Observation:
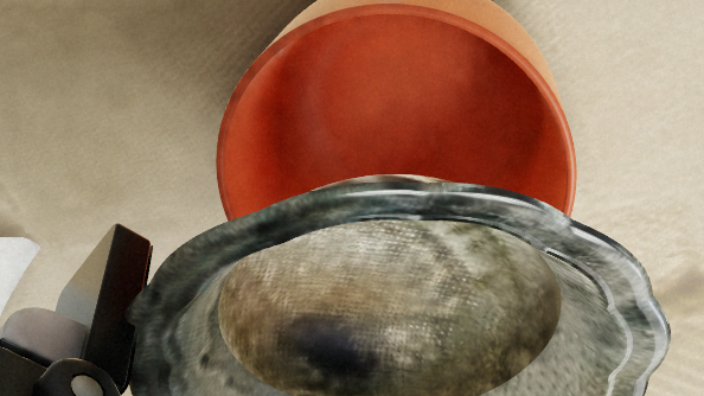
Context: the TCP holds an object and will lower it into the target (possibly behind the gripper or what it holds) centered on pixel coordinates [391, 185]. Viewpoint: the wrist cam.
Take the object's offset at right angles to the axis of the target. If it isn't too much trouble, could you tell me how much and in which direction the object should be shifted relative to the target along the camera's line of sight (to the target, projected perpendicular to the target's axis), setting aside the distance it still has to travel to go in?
4 mm toward the camera

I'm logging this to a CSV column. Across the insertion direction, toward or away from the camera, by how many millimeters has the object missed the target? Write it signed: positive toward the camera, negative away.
-4

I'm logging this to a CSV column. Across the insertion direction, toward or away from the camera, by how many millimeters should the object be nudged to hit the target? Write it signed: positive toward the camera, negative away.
4

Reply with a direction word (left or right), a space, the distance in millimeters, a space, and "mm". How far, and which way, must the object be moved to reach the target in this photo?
left 2 mm

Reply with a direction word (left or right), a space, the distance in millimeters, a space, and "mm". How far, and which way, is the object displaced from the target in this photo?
right 2 mm

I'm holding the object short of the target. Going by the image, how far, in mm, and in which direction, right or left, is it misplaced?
2 mm, right

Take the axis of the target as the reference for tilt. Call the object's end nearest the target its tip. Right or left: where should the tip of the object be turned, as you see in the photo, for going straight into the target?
right

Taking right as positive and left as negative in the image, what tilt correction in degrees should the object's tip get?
11°

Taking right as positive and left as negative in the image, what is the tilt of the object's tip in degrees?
-11°

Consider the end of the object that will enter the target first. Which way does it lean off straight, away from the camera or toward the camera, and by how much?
Toward the camera, 16°
